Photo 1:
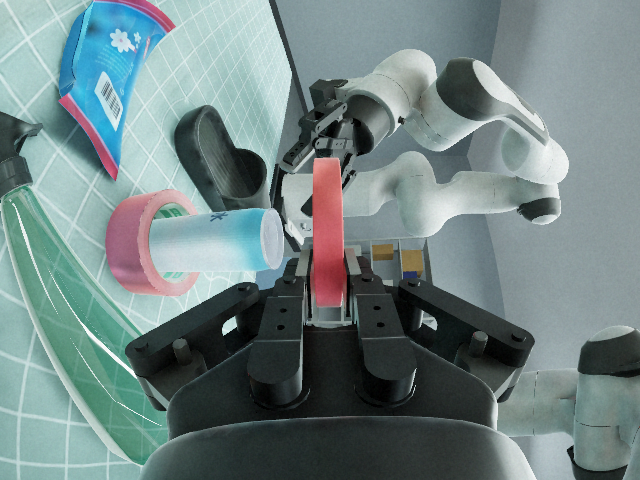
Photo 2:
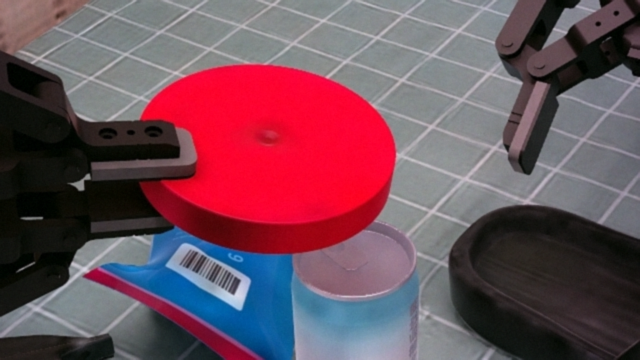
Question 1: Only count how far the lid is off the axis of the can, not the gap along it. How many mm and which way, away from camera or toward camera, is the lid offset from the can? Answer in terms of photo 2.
5 mm away from the camera.
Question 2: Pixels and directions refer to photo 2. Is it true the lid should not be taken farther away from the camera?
Yes
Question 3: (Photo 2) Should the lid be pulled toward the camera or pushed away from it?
pulled
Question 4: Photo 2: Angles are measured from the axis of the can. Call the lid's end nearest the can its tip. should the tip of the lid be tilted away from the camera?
no
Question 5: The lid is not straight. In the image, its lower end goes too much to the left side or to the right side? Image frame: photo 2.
left
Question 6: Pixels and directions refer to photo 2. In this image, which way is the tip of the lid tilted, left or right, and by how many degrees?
Left, 8.5 degrees
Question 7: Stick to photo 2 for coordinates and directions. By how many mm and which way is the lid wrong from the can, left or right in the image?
33 mm left
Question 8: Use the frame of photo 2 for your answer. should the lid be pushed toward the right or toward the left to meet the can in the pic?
toward the right
